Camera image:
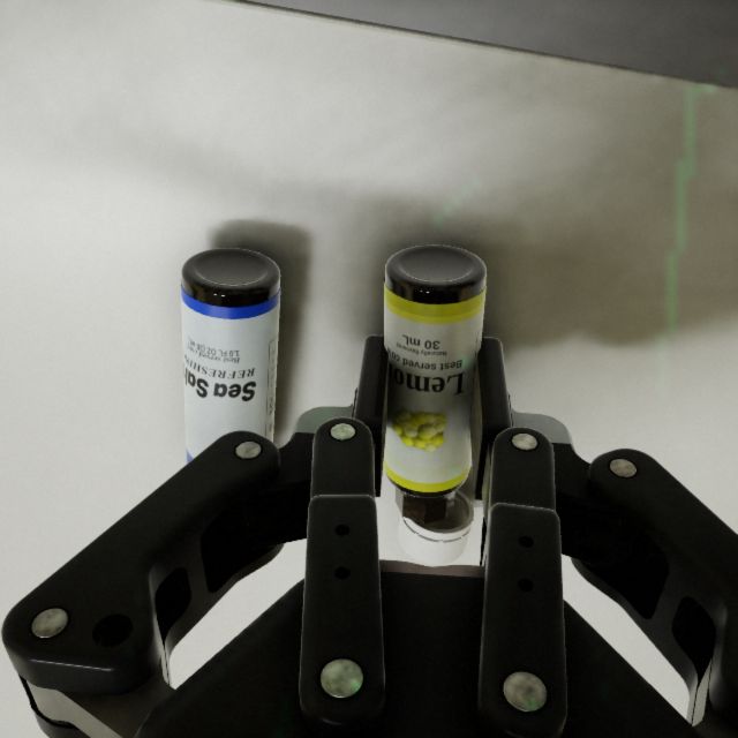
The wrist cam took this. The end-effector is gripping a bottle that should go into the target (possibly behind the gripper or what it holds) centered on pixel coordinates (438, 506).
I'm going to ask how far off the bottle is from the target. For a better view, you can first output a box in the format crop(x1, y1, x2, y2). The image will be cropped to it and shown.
crop(370, 330, 610, 570)
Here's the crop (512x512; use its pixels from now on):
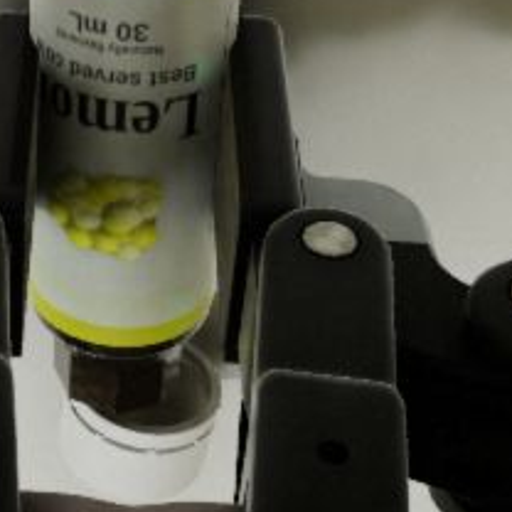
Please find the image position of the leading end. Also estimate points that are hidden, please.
(116, 369)
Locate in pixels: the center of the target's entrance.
(146, 378)
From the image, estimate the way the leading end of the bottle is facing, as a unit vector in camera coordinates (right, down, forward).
[0.01, 0.83, 0.55]
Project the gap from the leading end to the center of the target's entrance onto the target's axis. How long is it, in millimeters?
2.4 mm
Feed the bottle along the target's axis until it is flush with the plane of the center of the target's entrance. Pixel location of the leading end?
(113, 382)
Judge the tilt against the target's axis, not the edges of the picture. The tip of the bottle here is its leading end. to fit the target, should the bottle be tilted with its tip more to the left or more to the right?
left
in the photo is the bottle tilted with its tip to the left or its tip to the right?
right
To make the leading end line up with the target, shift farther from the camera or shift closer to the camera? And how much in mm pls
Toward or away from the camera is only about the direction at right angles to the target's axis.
2.2 mm farther
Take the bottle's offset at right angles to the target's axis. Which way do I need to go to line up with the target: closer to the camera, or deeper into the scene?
Deeper into the scene.
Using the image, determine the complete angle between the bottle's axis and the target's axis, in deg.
7
